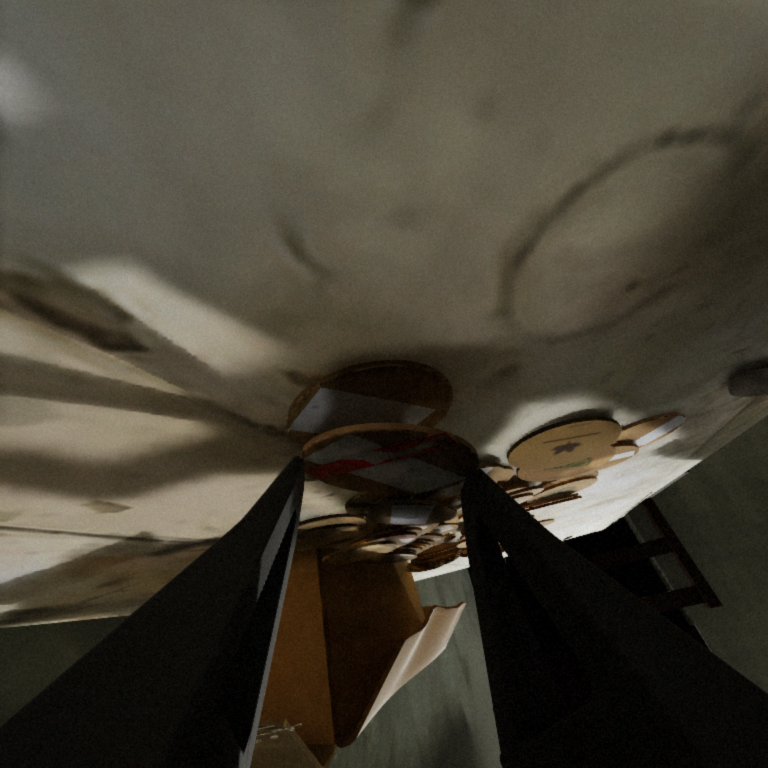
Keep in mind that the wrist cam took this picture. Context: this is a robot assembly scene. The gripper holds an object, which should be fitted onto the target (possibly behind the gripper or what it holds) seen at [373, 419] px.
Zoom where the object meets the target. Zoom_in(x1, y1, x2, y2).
zoom_in(280, 250, 580, 550)
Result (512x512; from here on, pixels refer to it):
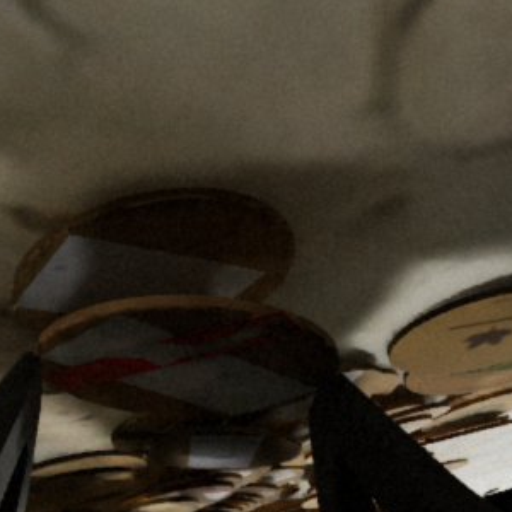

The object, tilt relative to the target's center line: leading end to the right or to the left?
right

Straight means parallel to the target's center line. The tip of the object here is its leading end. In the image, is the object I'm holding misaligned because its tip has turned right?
Yes

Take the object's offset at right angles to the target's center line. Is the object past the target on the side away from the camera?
Yes

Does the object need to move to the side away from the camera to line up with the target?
No

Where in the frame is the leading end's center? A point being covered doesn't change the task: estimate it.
(186, 363)

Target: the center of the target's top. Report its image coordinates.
(159, 288)

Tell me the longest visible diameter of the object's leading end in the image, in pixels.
301

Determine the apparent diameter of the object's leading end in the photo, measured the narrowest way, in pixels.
113

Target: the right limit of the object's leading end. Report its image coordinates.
(337, 362)

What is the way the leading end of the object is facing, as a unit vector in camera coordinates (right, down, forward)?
[0.03, -0.82, 0.56]

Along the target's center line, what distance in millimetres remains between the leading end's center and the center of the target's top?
14.7 mm

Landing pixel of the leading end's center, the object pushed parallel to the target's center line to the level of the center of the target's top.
(170, 296)
